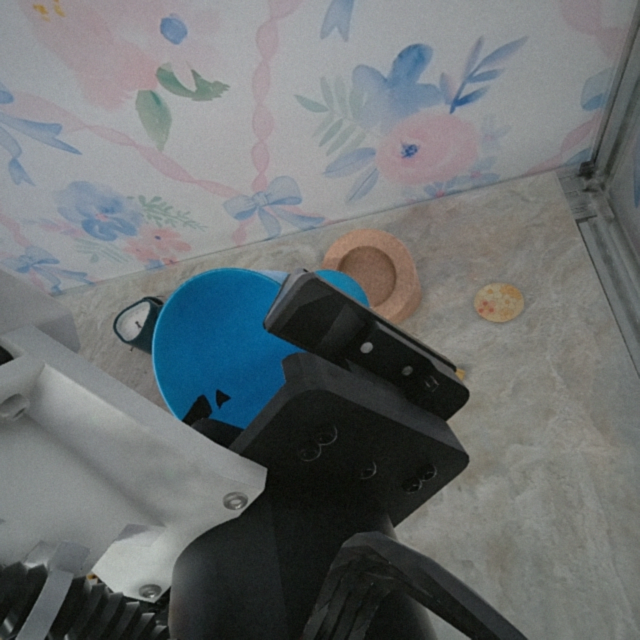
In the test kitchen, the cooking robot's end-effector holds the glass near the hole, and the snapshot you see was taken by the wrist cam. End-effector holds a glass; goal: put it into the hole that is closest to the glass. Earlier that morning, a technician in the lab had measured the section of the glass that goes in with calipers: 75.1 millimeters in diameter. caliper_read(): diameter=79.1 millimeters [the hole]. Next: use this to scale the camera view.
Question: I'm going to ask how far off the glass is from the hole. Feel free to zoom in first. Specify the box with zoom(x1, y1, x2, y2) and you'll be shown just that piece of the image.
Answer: zoom(180, 150, 490, 460)
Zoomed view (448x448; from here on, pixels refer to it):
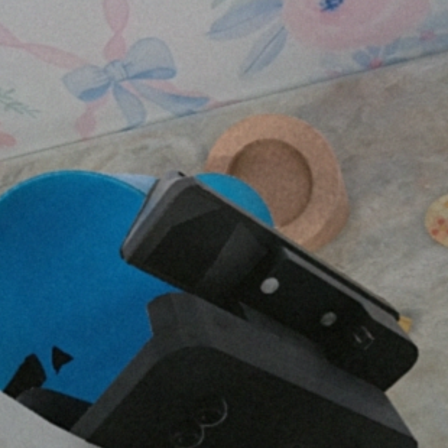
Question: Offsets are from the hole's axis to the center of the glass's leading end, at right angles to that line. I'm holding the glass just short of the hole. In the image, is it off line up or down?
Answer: down
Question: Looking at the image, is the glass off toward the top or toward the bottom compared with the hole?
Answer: It's off toward the bottom of the image.
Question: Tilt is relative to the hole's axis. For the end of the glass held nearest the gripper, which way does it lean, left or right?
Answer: right
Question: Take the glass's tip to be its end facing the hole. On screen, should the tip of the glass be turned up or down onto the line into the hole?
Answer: up
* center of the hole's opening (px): [267, 184]
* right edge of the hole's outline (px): [312, 185]
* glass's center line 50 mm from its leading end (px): [188, 249]
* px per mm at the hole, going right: 1.1
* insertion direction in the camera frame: [0.35, -0.19, 0.92]
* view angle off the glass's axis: 16°
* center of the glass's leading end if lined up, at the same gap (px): [204, 207]
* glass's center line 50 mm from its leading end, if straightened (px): [180, 253]
